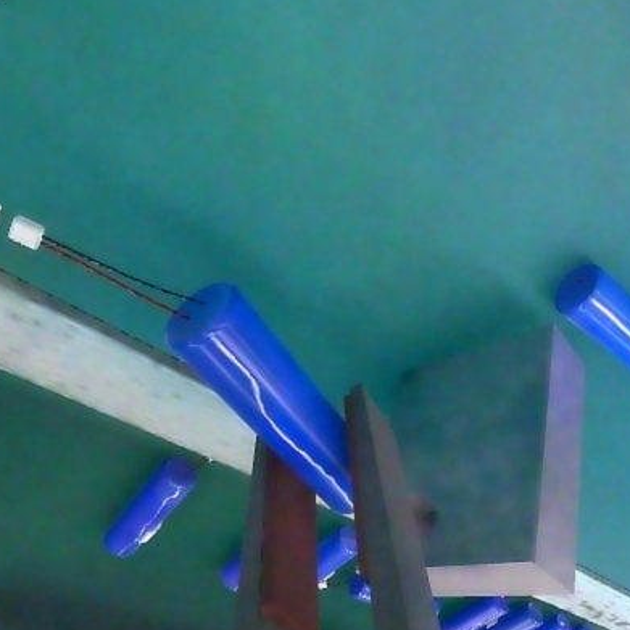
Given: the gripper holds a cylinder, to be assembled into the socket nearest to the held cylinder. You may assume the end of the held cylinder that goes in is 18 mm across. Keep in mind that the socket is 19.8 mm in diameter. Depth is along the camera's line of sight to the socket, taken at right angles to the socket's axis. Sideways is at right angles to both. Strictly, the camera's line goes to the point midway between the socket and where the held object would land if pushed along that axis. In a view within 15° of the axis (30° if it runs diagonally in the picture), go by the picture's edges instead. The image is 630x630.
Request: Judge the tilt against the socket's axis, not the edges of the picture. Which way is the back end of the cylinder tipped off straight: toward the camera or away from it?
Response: The back end is tipped toward the camera.
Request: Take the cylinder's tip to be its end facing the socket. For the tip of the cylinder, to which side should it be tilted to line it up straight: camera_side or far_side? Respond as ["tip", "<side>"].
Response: ["tip", "camera_side"]
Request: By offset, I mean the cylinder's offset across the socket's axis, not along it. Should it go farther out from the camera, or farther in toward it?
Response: Farther out from the camera, 2 mm.
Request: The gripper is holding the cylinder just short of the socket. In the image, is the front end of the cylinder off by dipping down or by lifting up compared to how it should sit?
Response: down
